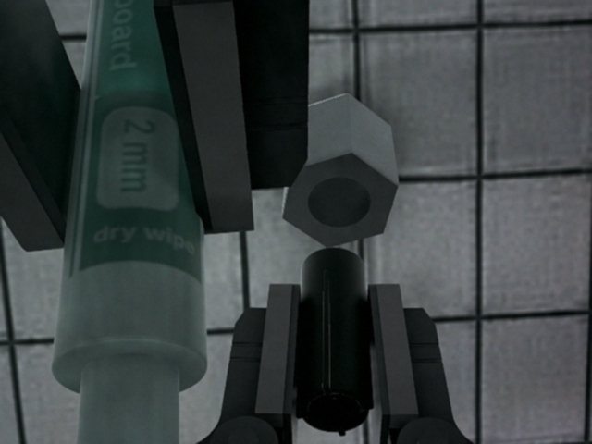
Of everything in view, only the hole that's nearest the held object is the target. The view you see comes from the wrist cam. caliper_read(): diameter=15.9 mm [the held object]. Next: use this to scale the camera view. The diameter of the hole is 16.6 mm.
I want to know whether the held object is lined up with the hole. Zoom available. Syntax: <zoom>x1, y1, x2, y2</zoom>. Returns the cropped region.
<zoom>140, 84, 500, 444</zoom>
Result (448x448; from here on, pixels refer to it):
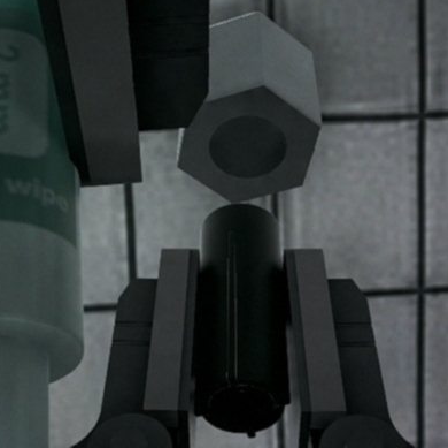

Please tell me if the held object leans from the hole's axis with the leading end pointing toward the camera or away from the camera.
away

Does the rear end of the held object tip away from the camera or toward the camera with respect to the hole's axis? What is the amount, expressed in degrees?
1.5° toward

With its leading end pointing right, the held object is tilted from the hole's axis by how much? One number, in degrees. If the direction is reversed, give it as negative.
0.3

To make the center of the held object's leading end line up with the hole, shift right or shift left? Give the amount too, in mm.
2 mm right

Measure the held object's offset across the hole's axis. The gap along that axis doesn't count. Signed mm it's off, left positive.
2 mm

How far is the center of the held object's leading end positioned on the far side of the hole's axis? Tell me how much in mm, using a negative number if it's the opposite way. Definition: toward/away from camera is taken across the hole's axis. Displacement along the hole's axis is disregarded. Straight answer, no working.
3

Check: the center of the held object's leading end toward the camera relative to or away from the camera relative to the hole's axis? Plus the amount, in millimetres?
3 mm away
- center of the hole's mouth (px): x=247, y=147
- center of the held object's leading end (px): x=240, y=233
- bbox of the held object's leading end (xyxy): [200, 202, 281, 263]
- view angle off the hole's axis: 37.1°
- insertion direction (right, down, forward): [0.03, -0.62, 0.78]
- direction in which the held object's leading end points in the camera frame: [0.04, -0.60, 0.80]
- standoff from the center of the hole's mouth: 23 mm
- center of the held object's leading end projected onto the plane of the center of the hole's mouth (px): x=239, y=159
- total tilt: 1.6°
